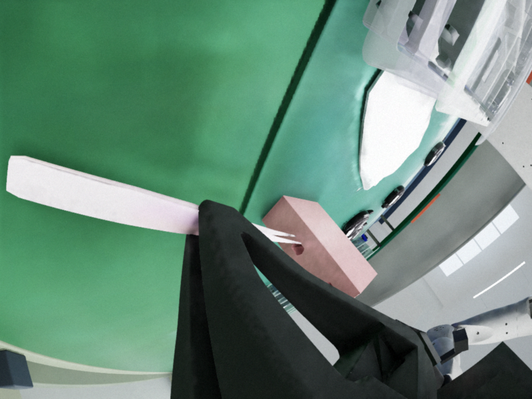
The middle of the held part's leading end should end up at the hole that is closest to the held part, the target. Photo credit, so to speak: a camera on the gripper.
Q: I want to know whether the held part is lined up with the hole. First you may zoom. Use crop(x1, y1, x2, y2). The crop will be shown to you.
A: crop(240, 180, 340, 280)
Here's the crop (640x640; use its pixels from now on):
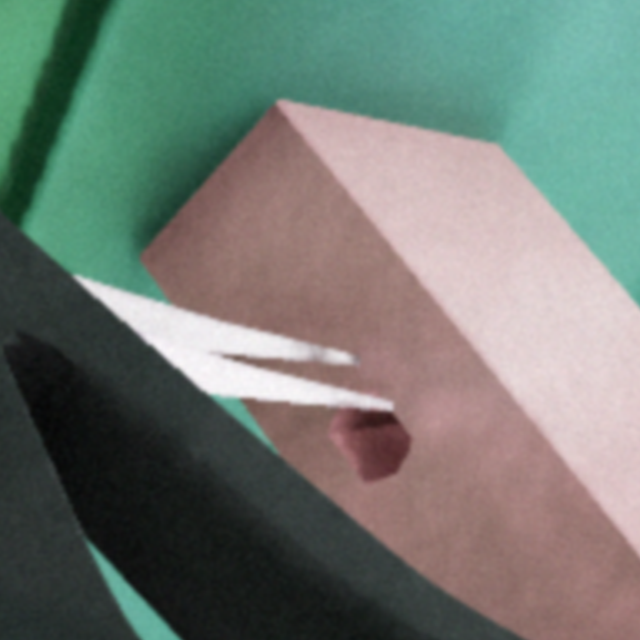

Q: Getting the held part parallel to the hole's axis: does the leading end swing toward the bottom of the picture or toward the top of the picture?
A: up

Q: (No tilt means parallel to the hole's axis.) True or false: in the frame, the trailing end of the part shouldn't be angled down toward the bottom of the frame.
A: False

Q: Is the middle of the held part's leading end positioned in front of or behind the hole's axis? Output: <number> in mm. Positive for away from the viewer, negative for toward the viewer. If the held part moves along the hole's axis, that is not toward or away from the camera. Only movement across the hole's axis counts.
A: -1.5

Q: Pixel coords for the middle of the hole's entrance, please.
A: (370, 436)

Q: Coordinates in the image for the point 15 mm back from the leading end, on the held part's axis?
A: (276, 367)

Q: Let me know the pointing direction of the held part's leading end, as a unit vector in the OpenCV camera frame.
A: [0.59, 0.22, 0.78]

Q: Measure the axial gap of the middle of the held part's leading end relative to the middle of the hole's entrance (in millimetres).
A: 1.0

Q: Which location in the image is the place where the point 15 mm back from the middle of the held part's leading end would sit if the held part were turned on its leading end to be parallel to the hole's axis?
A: (276, 393)

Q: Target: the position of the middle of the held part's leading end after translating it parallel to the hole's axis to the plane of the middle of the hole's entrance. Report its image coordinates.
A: (378, 382)

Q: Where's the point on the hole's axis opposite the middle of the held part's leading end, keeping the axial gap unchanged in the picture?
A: (364, 437)
